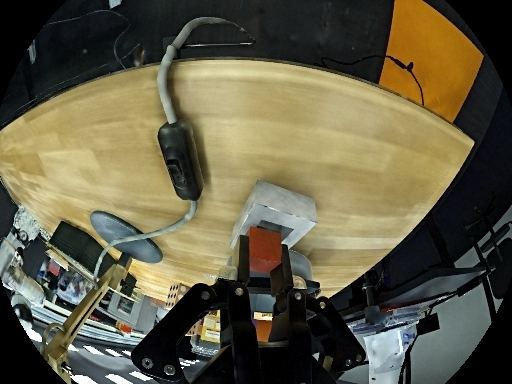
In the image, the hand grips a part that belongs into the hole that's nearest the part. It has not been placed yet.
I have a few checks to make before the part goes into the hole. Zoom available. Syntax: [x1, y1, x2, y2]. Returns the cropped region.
[210, 170, 330, 290]
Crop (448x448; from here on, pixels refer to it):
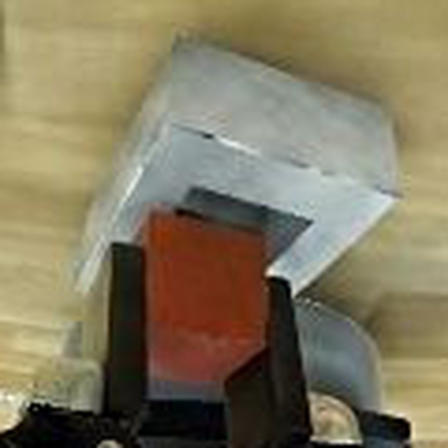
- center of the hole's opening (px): (227, 237)
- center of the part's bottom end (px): (187, 251)
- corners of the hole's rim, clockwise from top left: (191, 184), (315, 220), (256, 280), (146, 251)
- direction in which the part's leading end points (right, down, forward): [0.05, -0.71, 0.70]
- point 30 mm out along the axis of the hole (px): (220, 362)
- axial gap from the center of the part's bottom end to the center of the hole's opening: 4.4 mm
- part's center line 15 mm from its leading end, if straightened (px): (182, 312)
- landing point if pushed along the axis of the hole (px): (189, 234)
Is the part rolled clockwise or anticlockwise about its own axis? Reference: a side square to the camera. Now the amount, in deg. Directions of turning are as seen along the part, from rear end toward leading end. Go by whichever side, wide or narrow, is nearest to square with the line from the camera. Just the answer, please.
21° clockwise
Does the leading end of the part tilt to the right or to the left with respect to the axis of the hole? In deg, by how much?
2° left
